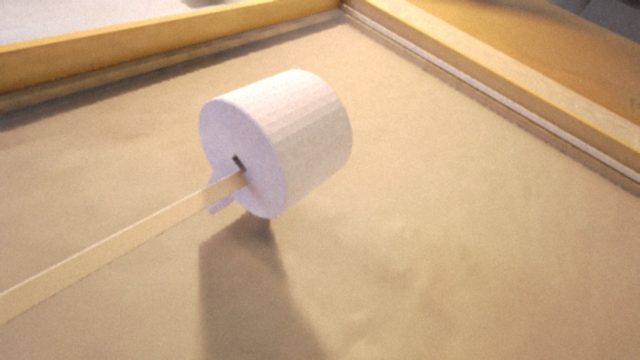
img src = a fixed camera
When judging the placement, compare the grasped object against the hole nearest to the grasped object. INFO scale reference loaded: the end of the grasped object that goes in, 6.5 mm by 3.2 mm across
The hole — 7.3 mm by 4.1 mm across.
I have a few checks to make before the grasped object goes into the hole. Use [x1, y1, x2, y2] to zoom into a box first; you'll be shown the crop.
[160, 140, 270, 250]
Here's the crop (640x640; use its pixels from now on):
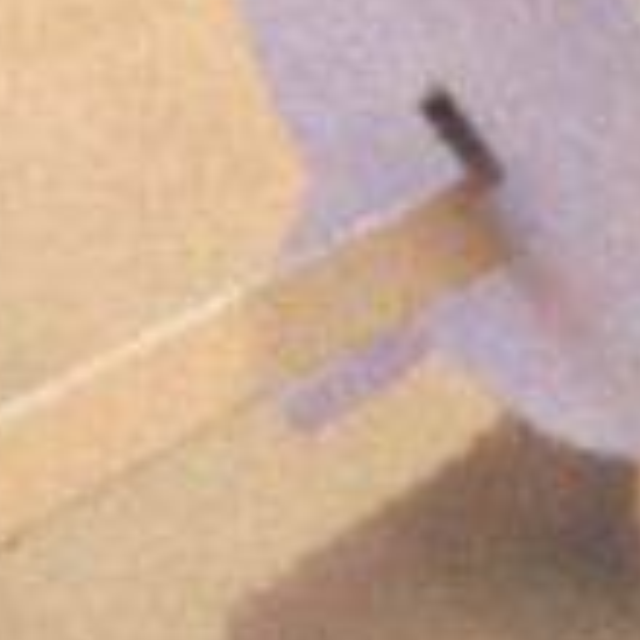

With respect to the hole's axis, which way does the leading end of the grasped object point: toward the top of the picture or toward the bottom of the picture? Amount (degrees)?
Down, 1 degree

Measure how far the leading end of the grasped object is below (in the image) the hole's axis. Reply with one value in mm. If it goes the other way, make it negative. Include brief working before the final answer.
Leading end at (480, 219), hole at (461, 139)
Gap along the axis ≈ 0.5 mm
Pushed straight in, it lands at (486, 215)
Its miss has a component of 78.6 px toward the bottom of the picture
Scale that way ≈ 16.31 px/mm
Offset = 78.6 / 16.31 = 4.8 mm
=> 4.8

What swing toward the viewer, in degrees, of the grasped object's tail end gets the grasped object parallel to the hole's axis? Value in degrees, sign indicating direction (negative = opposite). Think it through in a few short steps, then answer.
If it were straight, the grasped object would be seen about 64° from end-on
It's seen about 56° from end-on
Its tail end leans 64 - 56 = 8° toward the viewer, so its leading end points away from the viewer
=> -8
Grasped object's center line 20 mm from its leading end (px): (211, 372)
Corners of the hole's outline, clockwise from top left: (435, 76), (508, 174), (487, 199), (416, 104)
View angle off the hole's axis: 63 degrees
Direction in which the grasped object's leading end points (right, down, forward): [0.56, -0.43, 0.71]
